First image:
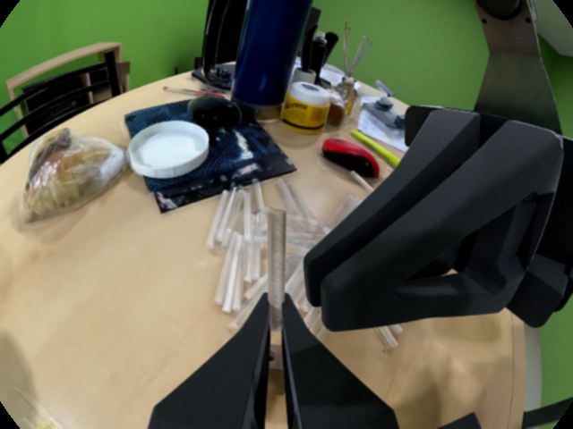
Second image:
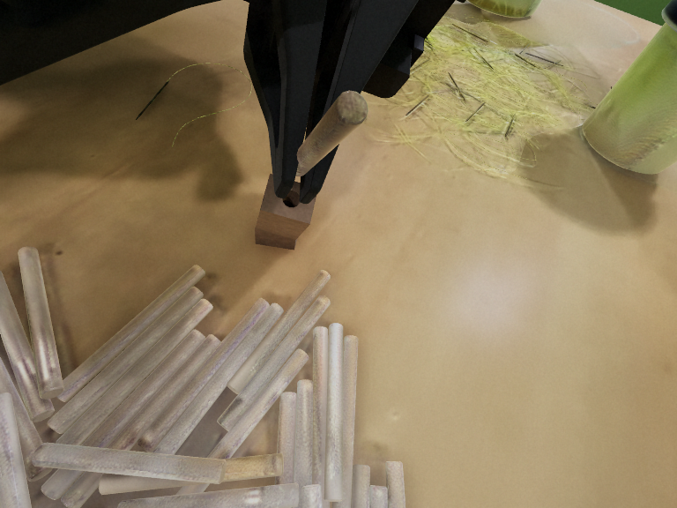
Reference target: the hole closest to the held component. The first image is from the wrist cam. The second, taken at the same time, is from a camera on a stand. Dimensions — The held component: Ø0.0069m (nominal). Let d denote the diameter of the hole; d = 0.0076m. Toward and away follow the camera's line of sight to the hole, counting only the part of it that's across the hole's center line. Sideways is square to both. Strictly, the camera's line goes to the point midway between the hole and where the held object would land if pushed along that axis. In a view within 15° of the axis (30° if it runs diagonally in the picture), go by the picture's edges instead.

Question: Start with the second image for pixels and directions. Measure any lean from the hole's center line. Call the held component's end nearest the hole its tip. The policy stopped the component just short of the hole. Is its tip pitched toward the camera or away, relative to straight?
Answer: Its tip is pitched away from the camera.
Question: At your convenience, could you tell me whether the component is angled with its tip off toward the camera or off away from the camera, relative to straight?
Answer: Away
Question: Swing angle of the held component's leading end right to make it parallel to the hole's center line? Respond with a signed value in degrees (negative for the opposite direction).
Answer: 5
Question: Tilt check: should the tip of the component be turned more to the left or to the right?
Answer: right
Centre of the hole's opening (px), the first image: [268, 355]
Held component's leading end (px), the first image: [276, 327]
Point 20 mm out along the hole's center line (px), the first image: [269, 334]
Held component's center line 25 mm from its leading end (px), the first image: [276, 280]
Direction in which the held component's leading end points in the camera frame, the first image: [-0.02, 0.97, 0.24]
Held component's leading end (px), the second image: [297, 167]
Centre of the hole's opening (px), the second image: [291, 198]
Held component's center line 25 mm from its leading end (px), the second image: [316, 147]
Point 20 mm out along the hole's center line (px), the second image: [300, 182]
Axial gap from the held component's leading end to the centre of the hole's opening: 28.3 mm
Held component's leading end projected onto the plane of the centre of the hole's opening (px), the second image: [285, 193]
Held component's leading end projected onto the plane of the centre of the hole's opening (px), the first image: [273, 359]
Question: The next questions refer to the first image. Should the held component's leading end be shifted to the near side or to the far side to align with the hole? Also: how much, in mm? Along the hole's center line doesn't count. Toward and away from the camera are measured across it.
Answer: 1.9 mm to the far side
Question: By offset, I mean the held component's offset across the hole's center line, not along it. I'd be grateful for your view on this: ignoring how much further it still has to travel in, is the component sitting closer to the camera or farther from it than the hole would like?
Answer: closer
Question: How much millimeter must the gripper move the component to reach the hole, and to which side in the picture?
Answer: 2.8 mm to the left
